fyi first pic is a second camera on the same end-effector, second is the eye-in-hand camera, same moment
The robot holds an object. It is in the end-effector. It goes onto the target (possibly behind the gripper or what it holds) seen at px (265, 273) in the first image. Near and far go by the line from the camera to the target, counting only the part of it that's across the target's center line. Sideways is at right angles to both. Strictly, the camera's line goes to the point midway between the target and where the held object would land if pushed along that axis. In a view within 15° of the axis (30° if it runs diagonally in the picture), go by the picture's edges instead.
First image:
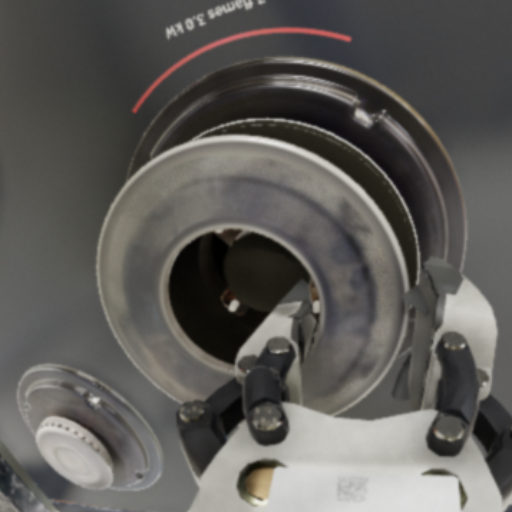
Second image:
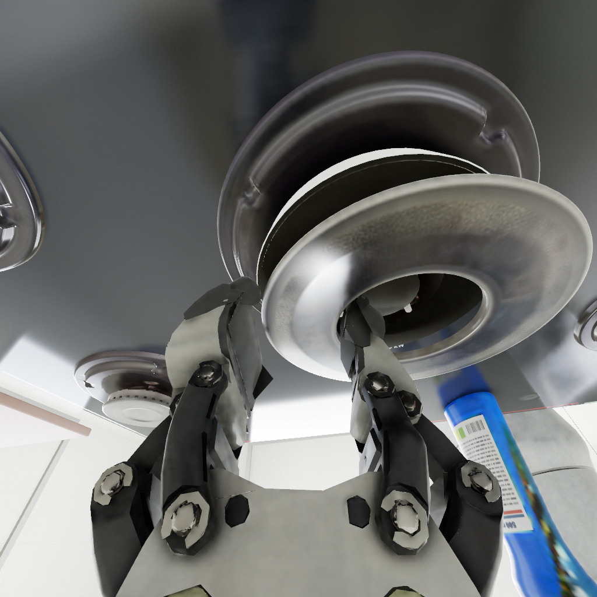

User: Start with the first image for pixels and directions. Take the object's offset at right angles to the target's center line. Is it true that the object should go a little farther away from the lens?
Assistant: No
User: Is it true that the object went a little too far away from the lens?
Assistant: Yes
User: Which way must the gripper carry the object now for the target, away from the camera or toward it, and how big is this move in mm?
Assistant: Toward the camera, 6 mm.
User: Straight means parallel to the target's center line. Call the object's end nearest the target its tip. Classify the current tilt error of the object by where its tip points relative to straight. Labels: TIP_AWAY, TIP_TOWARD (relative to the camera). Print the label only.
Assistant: TIP_AWAY
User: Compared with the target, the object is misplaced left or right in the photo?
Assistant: Left
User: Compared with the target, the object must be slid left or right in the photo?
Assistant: Right
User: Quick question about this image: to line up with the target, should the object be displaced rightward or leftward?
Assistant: It should be displaced rightward.
